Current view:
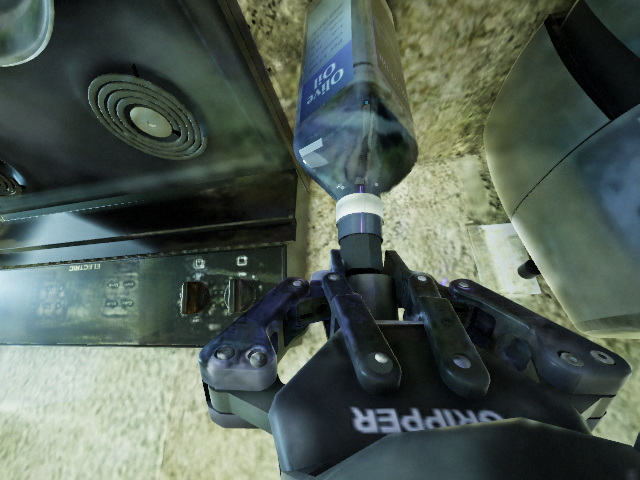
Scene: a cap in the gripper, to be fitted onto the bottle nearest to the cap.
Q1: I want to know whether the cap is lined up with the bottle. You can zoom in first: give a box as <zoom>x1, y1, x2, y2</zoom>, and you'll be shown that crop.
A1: <zoom>330, 230, 430, 330</zoom>
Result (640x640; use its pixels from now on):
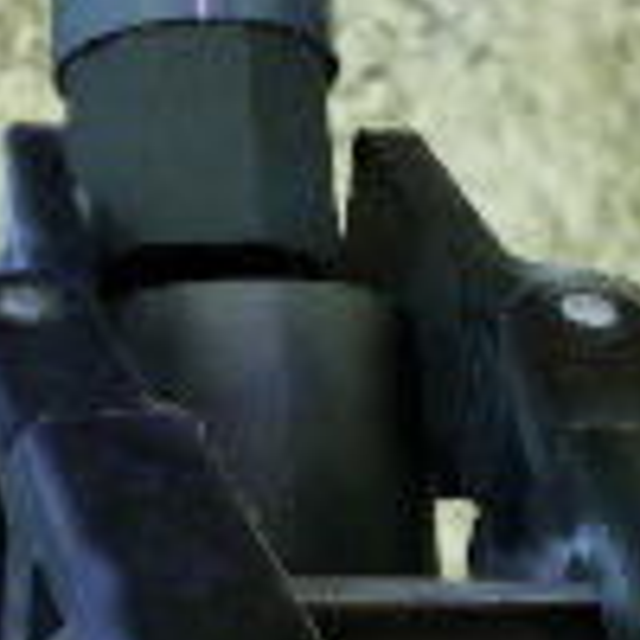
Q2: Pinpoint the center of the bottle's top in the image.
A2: [205, 283]
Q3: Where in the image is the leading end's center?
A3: [241, 327]
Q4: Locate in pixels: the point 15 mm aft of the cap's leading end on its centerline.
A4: [251, 487]
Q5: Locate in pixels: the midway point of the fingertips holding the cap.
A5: [207, 202]
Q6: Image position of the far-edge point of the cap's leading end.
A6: [242, 368]
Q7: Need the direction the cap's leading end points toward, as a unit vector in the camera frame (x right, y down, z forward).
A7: [0.02, -0.91, 0.42]
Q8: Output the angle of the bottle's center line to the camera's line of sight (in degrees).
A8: 73 degrees
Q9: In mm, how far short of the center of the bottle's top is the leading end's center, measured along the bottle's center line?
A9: 4 mm
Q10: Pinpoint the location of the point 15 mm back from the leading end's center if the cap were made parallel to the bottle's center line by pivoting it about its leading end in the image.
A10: [252, 487]
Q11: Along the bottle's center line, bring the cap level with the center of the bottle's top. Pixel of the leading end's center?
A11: [239, 292]
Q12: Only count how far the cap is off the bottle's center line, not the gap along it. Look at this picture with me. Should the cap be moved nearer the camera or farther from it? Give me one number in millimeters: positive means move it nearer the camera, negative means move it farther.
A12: +3 mm
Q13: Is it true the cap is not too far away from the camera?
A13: No
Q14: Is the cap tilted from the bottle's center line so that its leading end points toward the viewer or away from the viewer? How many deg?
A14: 0 degrees
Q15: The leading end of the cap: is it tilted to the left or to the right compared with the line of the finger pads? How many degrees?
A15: Right, 1 degree
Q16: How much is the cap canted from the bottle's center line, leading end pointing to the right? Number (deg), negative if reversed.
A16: 0
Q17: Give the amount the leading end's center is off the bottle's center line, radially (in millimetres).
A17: 5 mm
